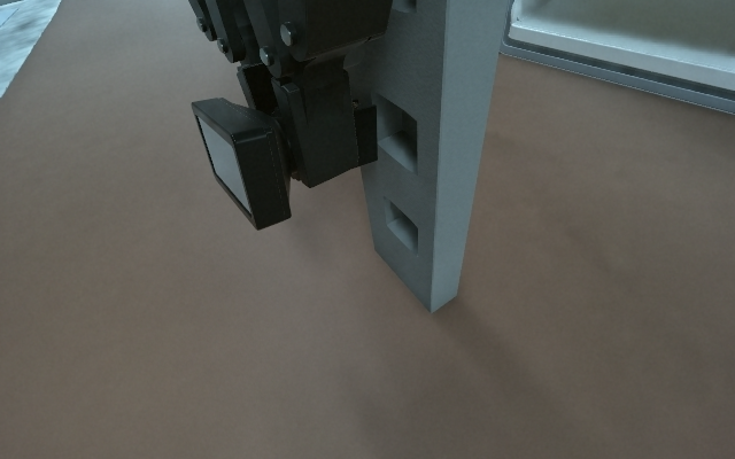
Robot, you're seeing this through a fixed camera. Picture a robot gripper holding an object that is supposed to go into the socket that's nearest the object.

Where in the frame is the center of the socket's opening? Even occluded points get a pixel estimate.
(394, 133)
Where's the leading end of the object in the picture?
(358, 126)
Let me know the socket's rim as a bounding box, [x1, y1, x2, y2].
[370, 88, 417, 177]
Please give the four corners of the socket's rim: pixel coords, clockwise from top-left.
(370, 88), (417, 118), (417, 177), (377, 144)
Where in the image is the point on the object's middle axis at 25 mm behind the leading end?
(307, 140)
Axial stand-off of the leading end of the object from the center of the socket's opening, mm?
5.7 mm
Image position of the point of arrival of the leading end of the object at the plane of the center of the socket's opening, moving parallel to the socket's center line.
(369, 120)
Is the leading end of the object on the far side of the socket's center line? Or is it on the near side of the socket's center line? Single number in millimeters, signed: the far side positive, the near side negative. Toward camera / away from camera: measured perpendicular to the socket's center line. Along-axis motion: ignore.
16.1
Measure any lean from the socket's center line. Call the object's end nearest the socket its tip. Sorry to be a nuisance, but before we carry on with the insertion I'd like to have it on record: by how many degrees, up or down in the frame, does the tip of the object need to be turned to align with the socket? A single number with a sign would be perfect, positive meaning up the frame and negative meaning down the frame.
+8.8°
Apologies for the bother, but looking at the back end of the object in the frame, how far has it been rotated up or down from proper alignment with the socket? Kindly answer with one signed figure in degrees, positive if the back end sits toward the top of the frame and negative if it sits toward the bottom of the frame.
+8.8°
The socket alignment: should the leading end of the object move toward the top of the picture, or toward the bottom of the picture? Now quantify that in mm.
9.1 mm down
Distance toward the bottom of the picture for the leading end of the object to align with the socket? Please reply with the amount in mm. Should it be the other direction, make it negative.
9.1
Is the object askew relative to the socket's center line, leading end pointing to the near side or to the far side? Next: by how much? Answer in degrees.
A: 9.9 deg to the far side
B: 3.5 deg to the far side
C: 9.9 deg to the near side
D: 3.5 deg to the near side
A
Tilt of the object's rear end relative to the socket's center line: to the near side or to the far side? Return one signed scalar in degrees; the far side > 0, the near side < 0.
-9.9
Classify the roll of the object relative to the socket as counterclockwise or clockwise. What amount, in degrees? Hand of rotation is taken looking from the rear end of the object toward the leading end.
10.5 deg counterclockwise
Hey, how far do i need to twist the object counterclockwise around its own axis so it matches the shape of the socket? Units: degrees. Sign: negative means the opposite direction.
-10.5
